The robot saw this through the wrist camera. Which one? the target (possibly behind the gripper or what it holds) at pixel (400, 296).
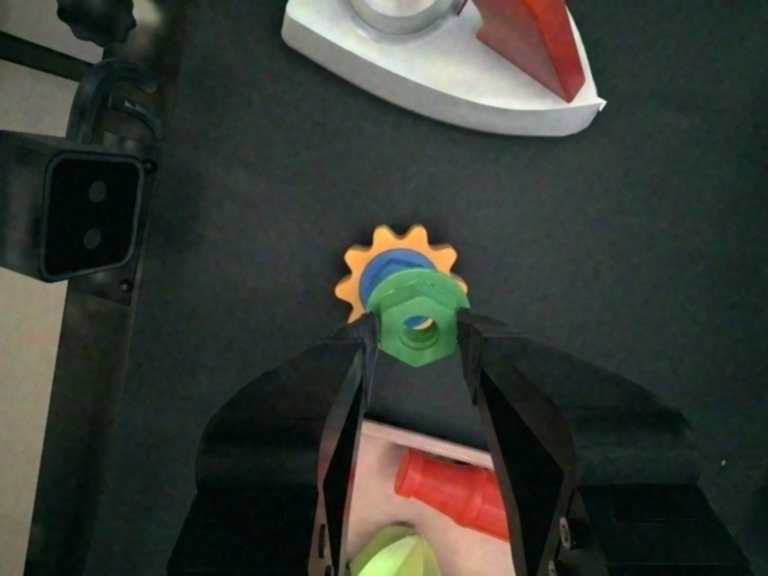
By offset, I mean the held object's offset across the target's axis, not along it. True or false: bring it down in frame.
True
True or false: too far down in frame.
False
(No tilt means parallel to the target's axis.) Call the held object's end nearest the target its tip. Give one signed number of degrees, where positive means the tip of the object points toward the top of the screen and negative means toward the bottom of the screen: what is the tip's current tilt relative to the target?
16
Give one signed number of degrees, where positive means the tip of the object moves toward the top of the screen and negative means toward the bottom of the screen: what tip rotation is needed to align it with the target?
-16
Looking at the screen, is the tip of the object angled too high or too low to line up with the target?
Too high
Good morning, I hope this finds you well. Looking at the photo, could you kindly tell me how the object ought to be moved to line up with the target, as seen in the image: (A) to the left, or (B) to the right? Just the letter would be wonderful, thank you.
A
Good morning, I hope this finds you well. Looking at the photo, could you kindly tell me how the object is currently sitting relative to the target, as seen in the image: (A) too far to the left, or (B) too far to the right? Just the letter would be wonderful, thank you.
B
